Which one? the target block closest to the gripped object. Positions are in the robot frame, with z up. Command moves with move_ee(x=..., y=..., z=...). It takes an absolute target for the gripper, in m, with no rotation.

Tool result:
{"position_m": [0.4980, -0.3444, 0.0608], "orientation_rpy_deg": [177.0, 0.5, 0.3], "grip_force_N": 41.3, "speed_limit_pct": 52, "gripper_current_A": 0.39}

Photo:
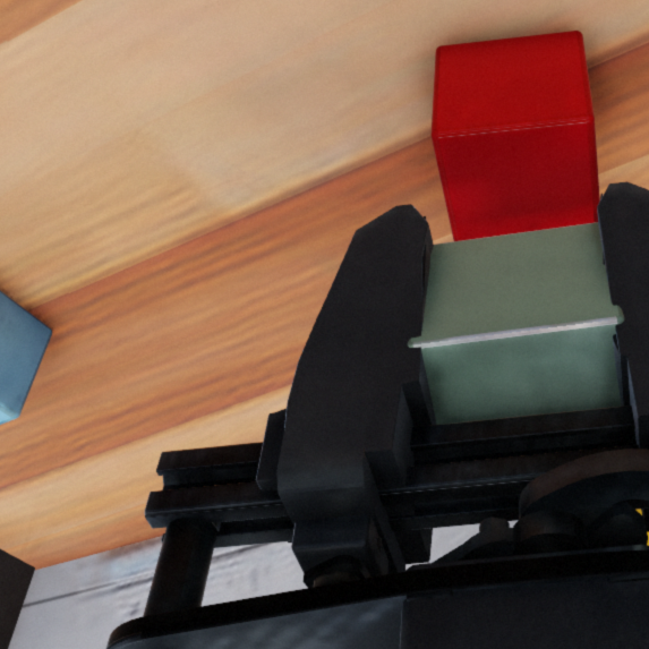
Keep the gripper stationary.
move_ee(x=0.4980, y=-0.3444, z=0.0608)

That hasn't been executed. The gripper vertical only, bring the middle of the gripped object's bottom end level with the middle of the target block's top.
move_ee(x=0.4980, y=-0.3444, z=0.0282)
